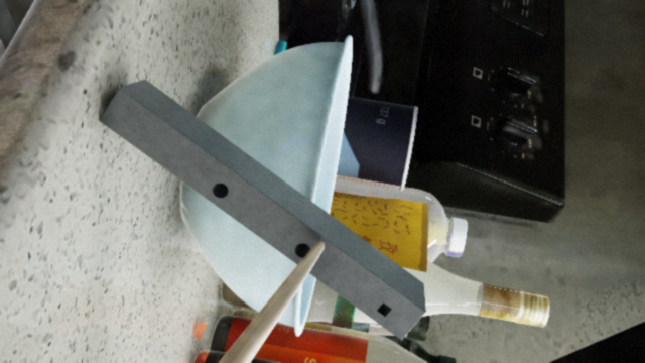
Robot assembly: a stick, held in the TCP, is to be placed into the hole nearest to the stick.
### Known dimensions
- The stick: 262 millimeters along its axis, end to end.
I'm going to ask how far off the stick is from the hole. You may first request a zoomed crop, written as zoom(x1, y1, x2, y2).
zoom(280, 180, 390, 290)
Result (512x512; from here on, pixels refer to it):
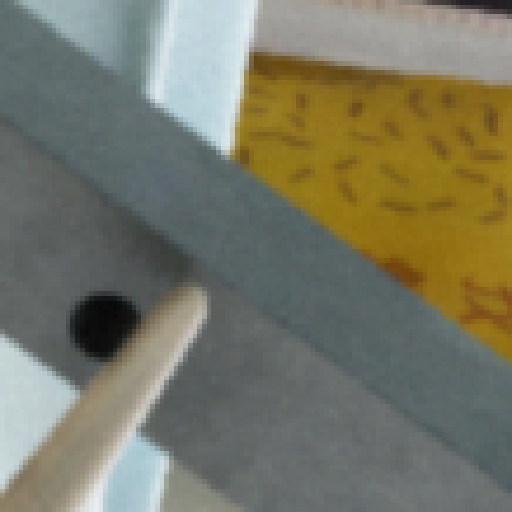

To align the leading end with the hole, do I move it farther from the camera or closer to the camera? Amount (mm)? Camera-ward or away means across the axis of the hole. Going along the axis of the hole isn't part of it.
farther, 5.7 mm

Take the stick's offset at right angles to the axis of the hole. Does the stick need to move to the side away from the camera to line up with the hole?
Yes
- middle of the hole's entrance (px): (106, 327)
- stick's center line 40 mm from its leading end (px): (78, 453)
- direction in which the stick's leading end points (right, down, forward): [0.20, -0.20, 0.96]
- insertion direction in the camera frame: [0.10, -0.24, 0.96]
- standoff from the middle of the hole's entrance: 2.0 mm
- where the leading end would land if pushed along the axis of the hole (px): (193, 290)
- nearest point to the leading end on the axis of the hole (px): (103, 335)
